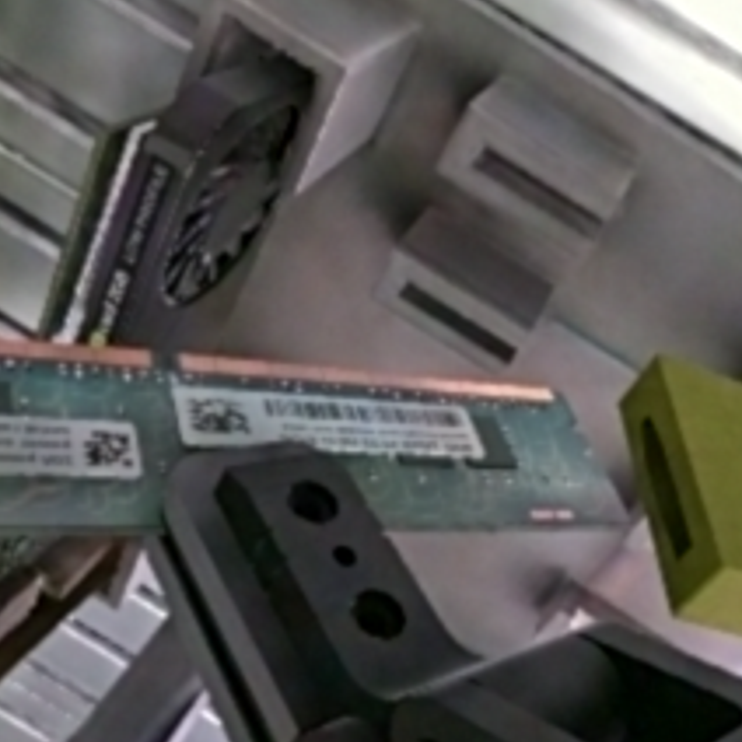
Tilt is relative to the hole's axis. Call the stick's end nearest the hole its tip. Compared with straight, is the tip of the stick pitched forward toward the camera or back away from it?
The tip is pitched back away from the camera.

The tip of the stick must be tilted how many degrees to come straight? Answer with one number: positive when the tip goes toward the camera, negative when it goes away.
+13°

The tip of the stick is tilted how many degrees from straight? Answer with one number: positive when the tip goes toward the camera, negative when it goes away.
-13°

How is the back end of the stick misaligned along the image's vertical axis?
Tilted down

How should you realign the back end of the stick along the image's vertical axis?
Tilt it up

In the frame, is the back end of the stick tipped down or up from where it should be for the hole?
down
